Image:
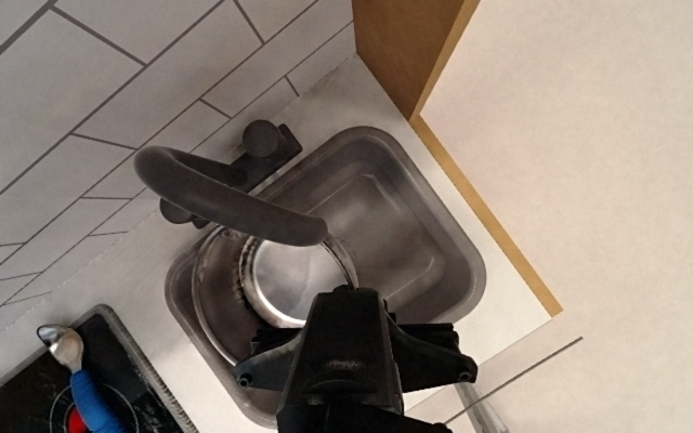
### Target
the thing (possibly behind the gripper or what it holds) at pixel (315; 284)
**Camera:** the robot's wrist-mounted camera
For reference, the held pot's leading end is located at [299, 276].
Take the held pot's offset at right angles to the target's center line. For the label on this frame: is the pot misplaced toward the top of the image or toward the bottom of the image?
Top
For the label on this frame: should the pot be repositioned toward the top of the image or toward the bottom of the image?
Bottom
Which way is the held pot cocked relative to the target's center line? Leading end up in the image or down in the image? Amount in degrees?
Up, 10°
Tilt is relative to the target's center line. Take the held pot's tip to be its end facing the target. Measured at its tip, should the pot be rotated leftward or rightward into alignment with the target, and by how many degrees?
Leftward, 9°
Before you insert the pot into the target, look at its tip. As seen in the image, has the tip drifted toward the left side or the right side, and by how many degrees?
The right side, 9 degrees
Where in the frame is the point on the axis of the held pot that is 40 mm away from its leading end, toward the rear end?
[274, 301]
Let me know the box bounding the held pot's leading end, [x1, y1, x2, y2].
[251, 223, 351, 324]
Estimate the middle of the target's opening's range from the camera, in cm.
23.2 cm
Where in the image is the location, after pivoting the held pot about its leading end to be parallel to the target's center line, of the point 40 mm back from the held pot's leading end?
[282, 292]
